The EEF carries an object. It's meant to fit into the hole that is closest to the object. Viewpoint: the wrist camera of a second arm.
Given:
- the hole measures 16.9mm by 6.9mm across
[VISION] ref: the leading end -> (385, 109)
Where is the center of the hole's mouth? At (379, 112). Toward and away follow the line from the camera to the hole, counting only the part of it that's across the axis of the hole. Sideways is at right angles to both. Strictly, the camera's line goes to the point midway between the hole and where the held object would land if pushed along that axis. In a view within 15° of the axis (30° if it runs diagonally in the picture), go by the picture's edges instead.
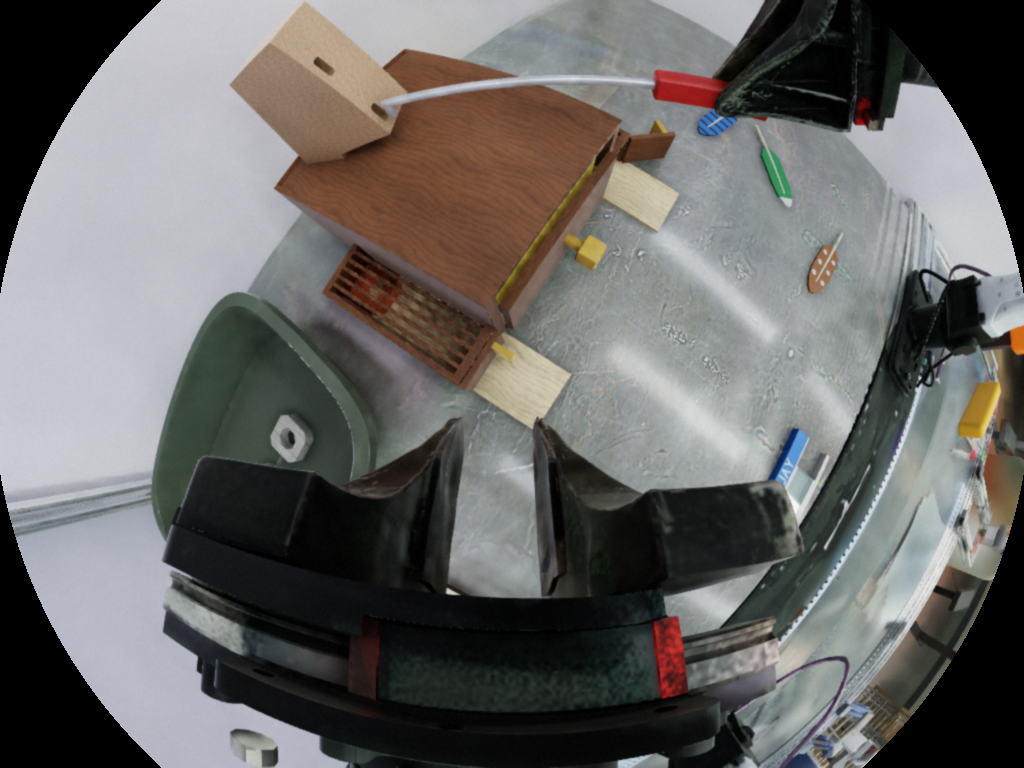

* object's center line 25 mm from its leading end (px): (419, 101)
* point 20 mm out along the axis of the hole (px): (402, 102)
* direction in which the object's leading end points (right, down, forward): [-0.98, -0.06, 0.17]
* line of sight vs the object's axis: 62°
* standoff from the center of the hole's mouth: 5.4 mm
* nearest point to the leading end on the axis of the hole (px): (385, 109)
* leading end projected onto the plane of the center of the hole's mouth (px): (379, 112)

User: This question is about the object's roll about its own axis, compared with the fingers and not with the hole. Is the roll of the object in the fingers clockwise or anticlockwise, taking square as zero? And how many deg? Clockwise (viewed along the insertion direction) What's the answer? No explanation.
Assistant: 4° clockwise

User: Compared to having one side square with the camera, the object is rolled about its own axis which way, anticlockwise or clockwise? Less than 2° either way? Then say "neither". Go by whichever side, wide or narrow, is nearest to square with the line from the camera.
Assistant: anticlockwise

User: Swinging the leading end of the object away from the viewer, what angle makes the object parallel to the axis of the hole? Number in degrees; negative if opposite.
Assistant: 11

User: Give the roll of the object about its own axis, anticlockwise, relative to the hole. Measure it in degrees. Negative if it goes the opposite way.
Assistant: -5

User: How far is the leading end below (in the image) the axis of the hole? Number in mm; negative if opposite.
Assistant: -0.1

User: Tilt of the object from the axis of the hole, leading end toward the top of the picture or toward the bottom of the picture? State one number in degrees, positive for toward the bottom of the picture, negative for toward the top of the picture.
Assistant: -8

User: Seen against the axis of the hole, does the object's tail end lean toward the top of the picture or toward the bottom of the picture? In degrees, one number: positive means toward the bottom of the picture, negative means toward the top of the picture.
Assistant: 8

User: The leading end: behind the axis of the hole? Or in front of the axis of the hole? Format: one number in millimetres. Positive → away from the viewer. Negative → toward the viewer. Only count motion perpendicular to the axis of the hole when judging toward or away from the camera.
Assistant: -0.1
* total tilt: 14°
